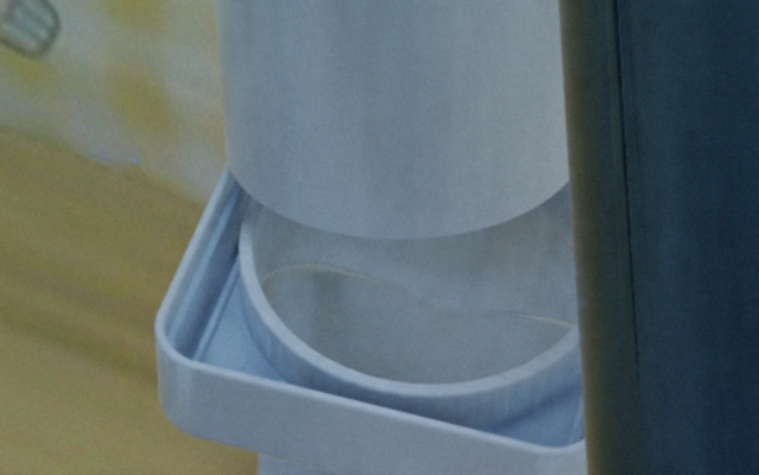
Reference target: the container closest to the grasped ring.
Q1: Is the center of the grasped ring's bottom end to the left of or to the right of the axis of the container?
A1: Left

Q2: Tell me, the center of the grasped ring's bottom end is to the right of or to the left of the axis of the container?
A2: Left

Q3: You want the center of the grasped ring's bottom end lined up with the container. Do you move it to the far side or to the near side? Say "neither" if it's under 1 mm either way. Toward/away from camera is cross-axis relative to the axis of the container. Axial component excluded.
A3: Near side

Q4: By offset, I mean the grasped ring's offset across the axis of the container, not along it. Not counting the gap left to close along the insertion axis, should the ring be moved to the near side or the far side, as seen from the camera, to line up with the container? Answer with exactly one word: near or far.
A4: near

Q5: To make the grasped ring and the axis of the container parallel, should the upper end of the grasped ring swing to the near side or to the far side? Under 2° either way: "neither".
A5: Near side

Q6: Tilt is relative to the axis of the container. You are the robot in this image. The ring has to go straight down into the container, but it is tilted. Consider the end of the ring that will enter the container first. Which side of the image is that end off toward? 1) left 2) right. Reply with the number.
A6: 2

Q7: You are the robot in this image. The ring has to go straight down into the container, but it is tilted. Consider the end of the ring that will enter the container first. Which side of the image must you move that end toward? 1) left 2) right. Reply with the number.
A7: 1
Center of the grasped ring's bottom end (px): (404, 138)
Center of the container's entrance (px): (433, 218)
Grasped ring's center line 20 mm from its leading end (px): (402, 62)
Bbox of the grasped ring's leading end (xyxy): [225, 49, 583, 239]
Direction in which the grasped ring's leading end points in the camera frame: [0.02, 0.83, 0.56]
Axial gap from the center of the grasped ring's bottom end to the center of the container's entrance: 13.3 mm
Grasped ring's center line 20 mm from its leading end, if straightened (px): (406, 76)
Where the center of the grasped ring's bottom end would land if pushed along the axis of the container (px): (402, 177)
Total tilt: 15°
